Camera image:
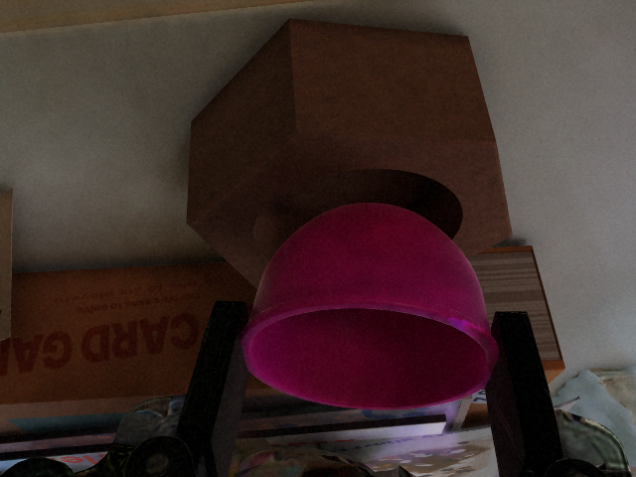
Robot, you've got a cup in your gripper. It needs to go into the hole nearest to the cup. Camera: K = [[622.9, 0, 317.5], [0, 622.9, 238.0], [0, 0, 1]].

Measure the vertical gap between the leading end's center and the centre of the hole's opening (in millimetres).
5.2

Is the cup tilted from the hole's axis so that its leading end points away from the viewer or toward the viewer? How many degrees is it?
5° away

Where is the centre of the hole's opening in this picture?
(357, 231)

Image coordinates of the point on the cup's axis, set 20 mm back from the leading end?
(368, 309)

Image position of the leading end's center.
(371, 240)

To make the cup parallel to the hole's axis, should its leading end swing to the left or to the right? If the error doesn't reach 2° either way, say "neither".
Left

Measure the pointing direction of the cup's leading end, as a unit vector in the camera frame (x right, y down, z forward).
[0.08, -0.82, 0.56]

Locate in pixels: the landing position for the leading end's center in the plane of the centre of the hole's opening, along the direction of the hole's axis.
(369, 223)

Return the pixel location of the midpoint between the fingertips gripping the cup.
(367, 322)

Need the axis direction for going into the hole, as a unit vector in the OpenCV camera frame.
[-0.07, -0.86, 0.50]

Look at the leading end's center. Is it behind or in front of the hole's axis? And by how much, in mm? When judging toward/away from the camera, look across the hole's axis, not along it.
3.2 mm in front

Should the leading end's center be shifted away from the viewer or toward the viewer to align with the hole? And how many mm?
3.2 mm away
